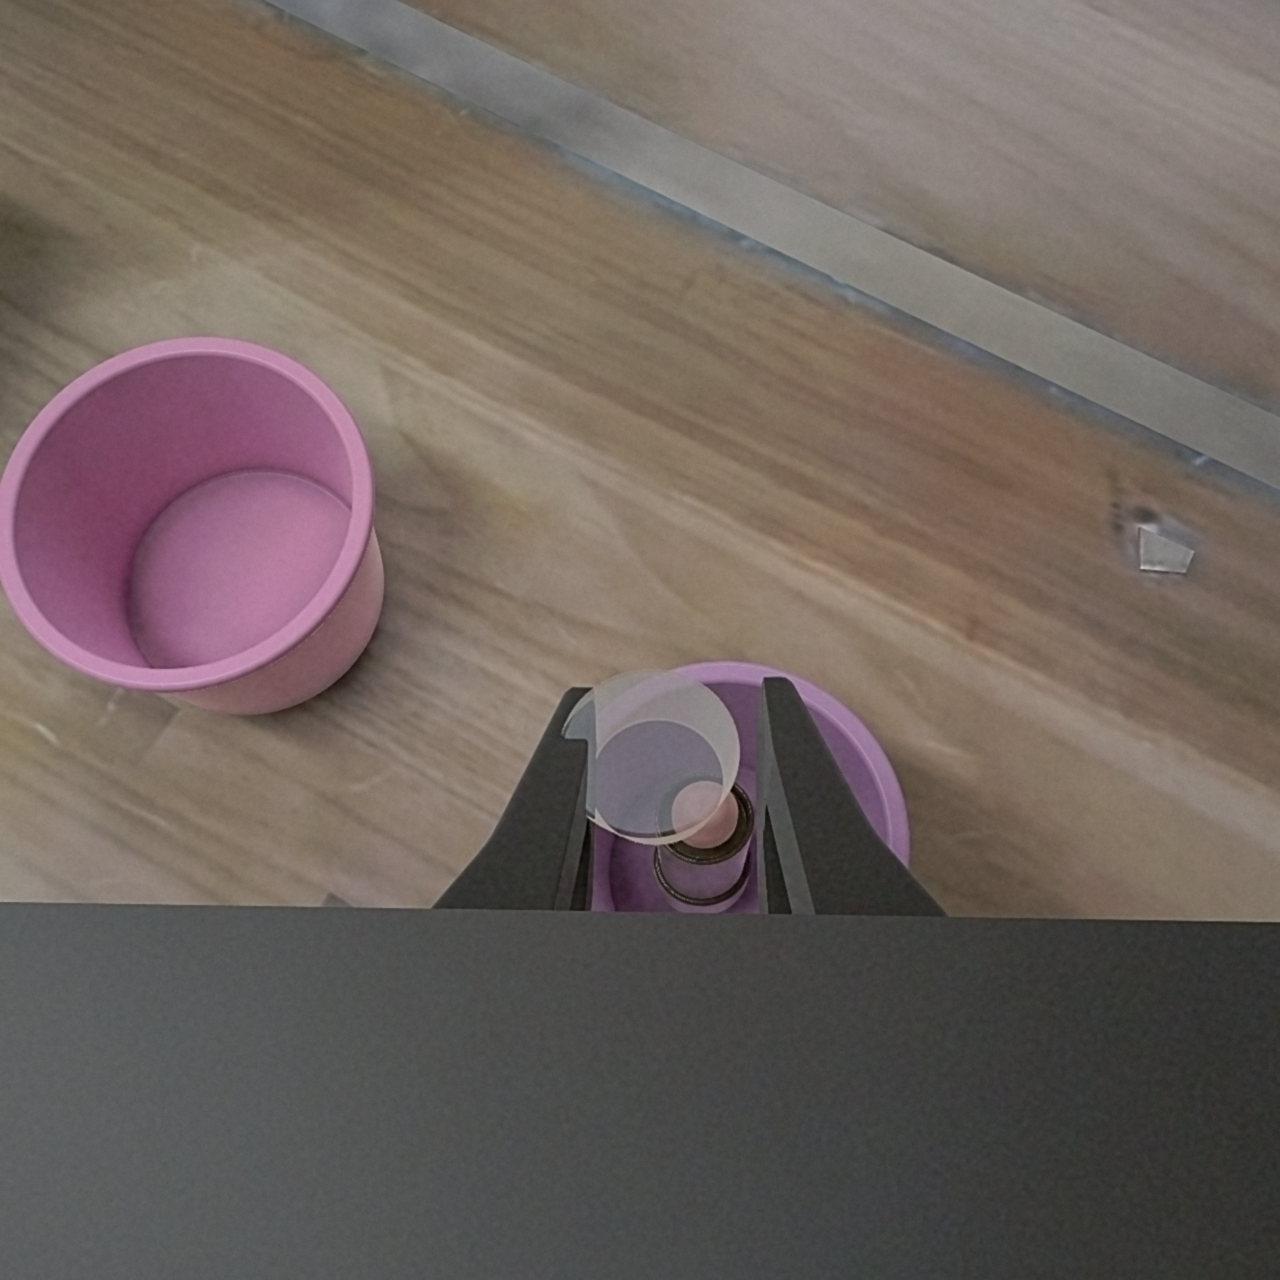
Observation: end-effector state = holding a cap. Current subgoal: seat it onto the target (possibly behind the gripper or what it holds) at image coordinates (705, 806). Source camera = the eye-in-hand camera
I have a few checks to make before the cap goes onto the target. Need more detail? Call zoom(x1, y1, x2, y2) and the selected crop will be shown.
zoom(530, 630, 790, 890)
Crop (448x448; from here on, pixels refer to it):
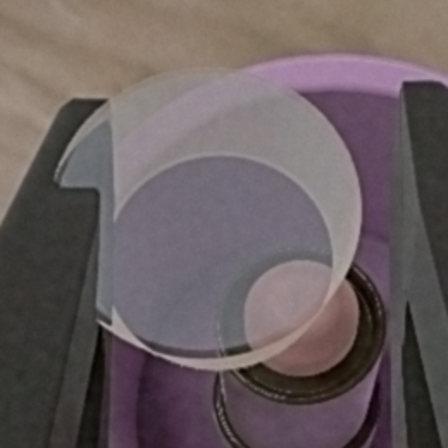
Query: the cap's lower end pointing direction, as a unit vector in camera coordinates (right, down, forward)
[0.01, 0.16, 0.99]
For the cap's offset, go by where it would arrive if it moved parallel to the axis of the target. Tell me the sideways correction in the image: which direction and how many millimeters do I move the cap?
Right, 7 mm
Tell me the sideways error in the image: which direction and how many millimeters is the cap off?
Left, 7 mm
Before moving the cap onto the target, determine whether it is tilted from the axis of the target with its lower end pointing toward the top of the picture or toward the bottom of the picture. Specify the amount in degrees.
Up, 8.6°
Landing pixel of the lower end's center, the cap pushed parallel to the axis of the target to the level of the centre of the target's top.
[219, 275]
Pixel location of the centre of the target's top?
[301, 303]
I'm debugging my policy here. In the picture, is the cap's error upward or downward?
Upward
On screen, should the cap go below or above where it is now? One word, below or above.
below
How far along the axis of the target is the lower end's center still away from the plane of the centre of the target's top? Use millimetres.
Unclear when looking along the axis: roughly 0 to 11 mm. A side view would settle it.
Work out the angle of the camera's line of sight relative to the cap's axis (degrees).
3.4°
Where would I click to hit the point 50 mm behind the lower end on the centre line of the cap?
[217, 218]
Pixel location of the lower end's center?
[218, 262]
